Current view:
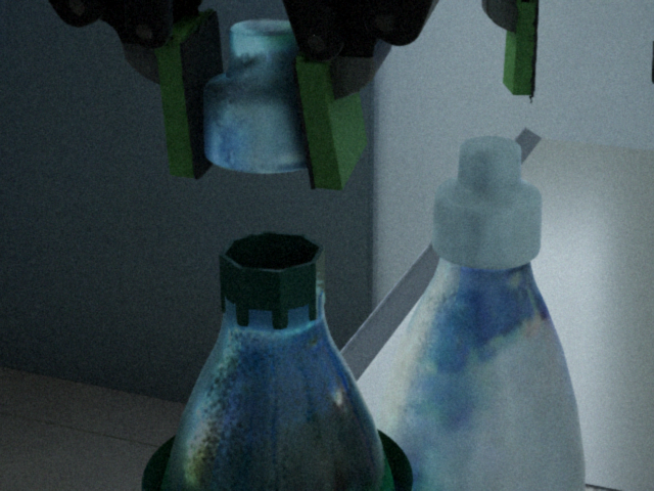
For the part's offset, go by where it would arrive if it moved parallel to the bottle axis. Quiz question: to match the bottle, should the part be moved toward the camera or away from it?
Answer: Toward it

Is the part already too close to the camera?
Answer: No

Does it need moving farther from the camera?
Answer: No.
